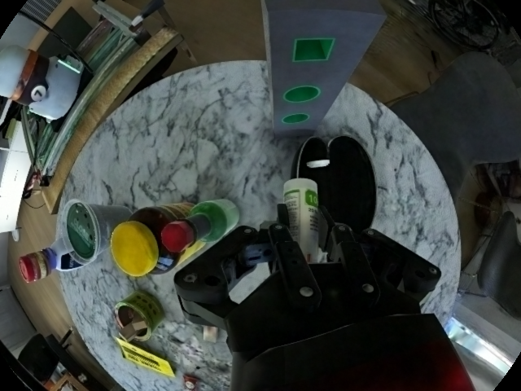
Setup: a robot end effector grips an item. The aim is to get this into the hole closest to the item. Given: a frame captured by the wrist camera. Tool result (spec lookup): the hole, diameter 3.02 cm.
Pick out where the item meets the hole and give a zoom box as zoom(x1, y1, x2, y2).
zoom(170, 70, 390, 290)
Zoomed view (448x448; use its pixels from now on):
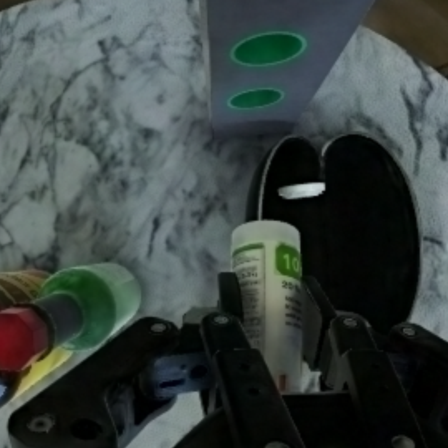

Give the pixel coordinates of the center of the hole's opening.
(268, 50)

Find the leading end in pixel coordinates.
(265, 236)

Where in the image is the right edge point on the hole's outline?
(302, 45)

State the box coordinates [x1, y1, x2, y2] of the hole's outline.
[234, 34, 302, 64]

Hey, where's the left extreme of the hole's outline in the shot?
(234, 55)

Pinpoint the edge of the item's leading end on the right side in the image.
(299, 234)

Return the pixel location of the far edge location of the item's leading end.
(267, 250)

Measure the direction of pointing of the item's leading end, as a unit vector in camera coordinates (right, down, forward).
[0.07, -0.91, 0.40]

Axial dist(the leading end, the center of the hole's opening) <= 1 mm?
no

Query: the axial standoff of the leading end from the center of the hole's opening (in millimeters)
80.1

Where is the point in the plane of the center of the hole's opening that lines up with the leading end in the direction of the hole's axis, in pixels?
(236, 58)

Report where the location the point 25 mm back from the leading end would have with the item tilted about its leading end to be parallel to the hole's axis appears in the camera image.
(273, 295)

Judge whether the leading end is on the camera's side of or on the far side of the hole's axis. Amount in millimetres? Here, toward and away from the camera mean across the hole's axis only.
3.1 mm to the far side

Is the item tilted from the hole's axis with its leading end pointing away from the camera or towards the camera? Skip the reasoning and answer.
away

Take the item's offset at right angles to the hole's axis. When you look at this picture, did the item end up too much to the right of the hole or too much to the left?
left

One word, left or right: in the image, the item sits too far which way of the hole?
left

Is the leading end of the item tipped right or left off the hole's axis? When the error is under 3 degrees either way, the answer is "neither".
right

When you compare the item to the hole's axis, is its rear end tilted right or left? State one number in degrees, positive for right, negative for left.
-5
